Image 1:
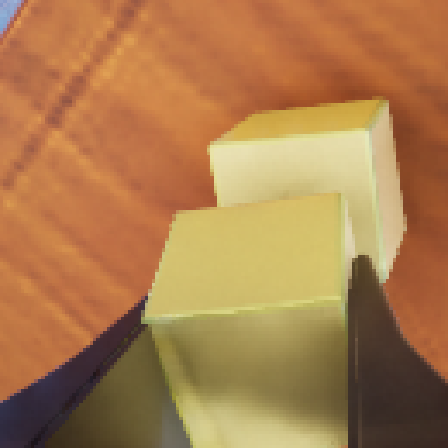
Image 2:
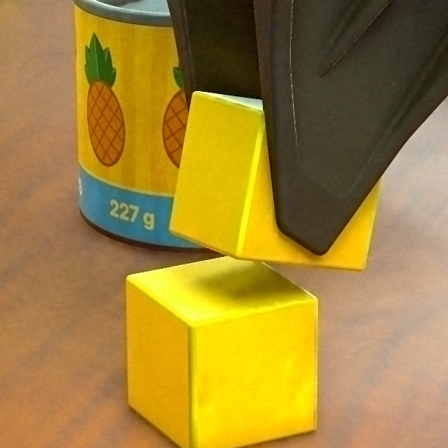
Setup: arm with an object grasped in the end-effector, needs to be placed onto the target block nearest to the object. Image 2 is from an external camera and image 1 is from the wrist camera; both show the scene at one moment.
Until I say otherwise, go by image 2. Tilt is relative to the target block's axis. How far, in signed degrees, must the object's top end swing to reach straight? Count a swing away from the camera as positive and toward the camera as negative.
-14°
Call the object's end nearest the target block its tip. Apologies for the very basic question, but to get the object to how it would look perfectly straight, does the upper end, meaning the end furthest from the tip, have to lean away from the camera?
No
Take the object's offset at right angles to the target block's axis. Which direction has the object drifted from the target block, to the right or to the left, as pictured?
It has drifted to the right.
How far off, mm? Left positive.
-8.9 mm
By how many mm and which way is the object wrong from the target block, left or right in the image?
8.9 mm right
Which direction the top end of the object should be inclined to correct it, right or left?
It should be inclined to the left.
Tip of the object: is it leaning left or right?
Left.
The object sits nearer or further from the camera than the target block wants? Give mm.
Further, 0.9 mm.
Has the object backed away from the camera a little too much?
Yes
